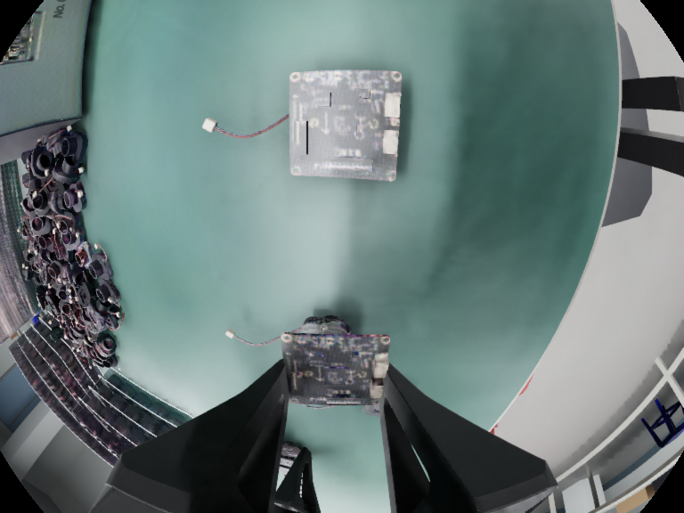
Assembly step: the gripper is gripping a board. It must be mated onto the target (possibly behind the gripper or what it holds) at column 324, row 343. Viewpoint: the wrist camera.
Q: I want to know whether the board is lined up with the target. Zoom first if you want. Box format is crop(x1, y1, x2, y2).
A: crop(270, 250, 480, 460)
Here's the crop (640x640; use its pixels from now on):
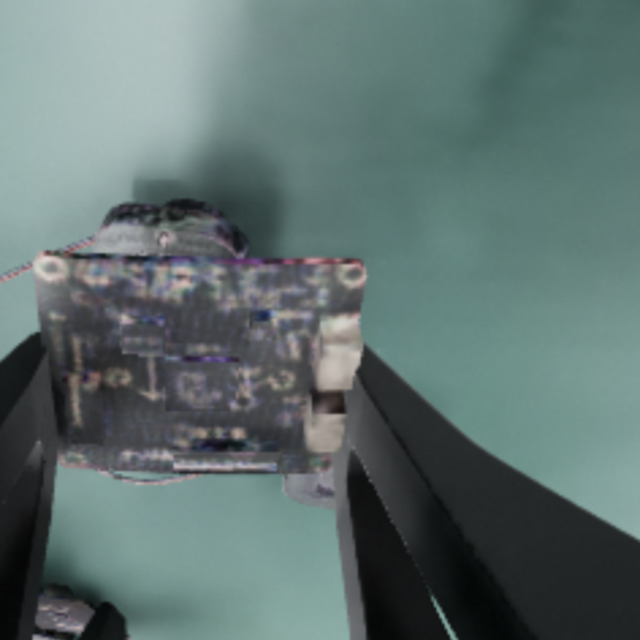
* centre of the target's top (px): (167, 284)
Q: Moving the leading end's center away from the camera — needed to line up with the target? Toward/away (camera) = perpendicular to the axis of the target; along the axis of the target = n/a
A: yes
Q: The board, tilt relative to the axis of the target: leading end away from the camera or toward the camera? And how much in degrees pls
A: 8° away
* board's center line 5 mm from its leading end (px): (196, 399)
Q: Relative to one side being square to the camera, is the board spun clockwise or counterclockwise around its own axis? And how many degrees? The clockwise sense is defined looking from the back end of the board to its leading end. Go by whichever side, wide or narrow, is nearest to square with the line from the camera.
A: 1° clockwise
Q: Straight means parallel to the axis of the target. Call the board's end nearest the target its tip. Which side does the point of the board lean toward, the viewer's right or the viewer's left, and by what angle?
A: The viewer's left, 10°
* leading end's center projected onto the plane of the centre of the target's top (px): (236, 231)
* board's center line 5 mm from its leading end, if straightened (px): (188, 401)
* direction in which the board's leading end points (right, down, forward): [-0.01, -0.35, 0.94]
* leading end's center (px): (197, 371)
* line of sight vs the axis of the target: 46°
